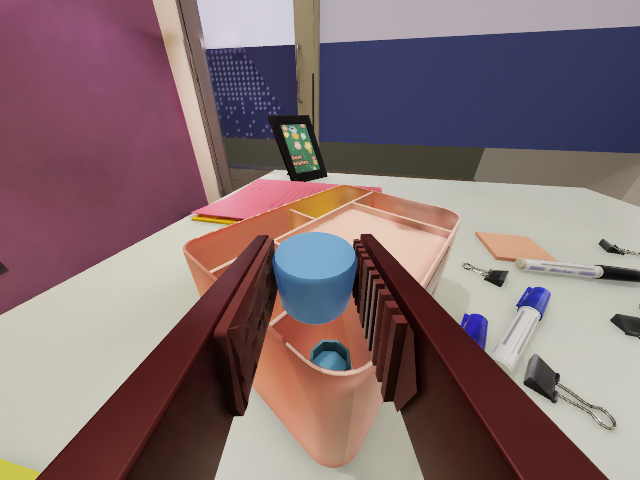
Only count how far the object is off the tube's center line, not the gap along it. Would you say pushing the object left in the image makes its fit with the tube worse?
Yes

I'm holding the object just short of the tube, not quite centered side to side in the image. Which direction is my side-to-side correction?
Rightward.
